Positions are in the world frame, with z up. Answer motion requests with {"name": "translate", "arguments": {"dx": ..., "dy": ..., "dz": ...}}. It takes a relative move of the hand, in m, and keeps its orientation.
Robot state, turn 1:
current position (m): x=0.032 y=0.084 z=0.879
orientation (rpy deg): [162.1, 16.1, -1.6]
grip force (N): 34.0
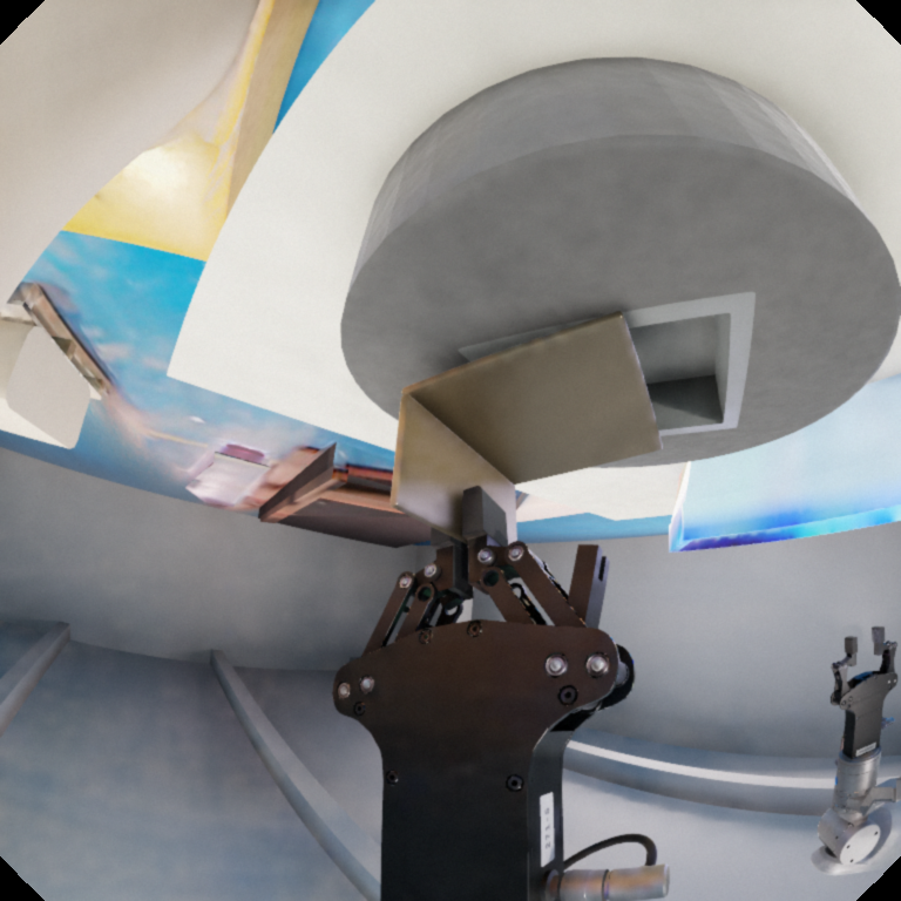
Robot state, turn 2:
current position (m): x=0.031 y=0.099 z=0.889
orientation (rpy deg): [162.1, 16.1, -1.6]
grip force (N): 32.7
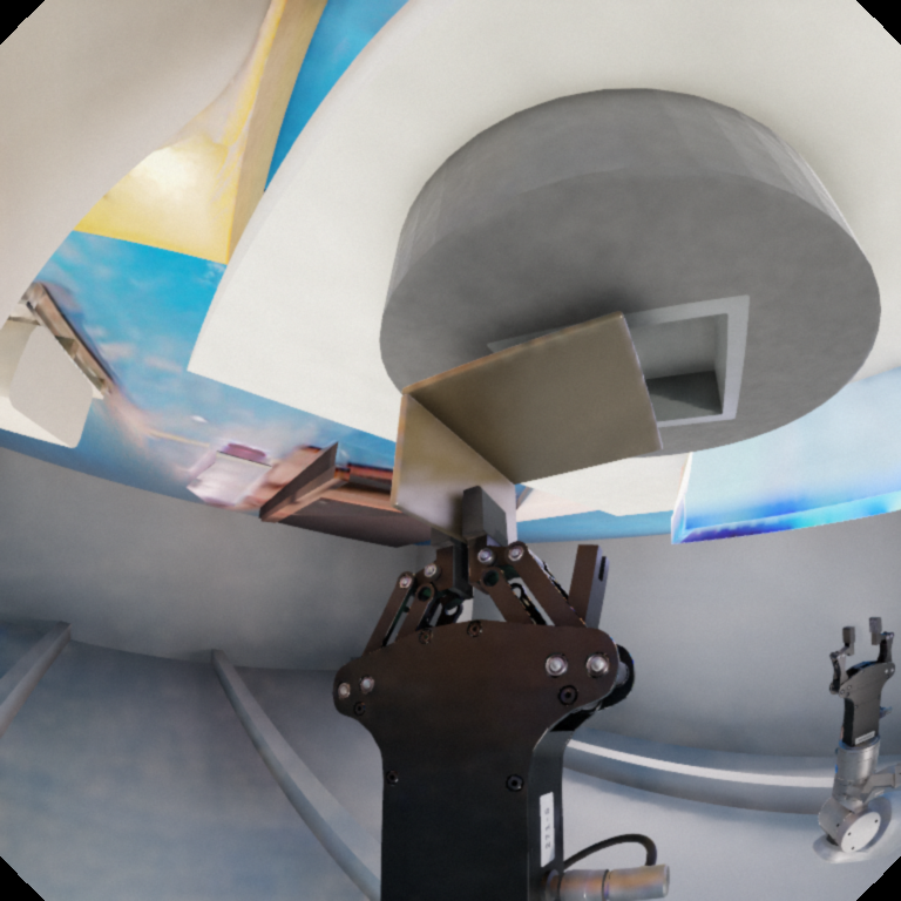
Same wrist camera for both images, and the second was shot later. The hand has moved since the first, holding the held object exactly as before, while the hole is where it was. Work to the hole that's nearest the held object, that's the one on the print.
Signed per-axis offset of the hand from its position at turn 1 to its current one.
x=-0.001 y=0.015 z=0.010
